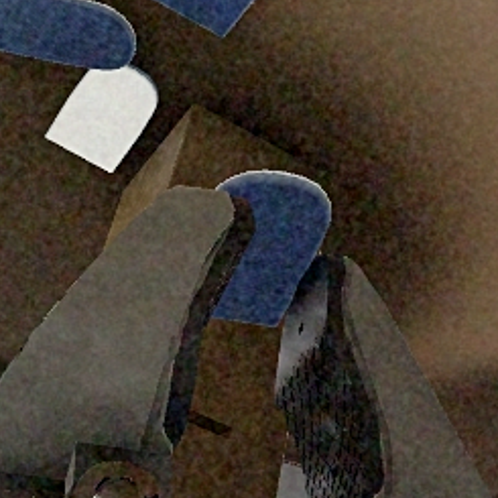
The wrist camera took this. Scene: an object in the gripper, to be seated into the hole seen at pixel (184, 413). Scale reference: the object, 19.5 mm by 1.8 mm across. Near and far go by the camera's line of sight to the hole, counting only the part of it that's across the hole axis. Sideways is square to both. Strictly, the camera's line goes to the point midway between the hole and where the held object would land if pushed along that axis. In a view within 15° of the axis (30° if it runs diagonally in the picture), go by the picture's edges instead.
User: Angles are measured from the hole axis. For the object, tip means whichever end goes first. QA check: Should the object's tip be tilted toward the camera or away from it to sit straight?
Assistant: The tip should be tilted 7° toward the camera.
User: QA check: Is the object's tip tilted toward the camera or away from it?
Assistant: The tip is tilted 7° away from the camera.
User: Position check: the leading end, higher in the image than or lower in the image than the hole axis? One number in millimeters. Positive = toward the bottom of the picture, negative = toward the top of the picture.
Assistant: -10.6
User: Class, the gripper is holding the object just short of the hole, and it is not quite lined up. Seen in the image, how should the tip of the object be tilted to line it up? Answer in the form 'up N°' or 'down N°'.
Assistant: up 14°
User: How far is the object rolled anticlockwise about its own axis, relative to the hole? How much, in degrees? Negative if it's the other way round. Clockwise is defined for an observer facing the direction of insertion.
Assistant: 9
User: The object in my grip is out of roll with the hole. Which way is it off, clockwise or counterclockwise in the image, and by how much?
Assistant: Counterclockwise, by 9°.
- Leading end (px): [220, 314]
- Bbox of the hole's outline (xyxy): [135, 387, 231, 439]
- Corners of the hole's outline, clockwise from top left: [139, 387], [231, 427], [229, 439], [135, 399]
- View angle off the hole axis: 31°
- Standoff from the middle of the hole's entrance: 25.9 mm
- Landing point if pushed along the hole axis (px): [156, 364]
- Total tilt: 16°
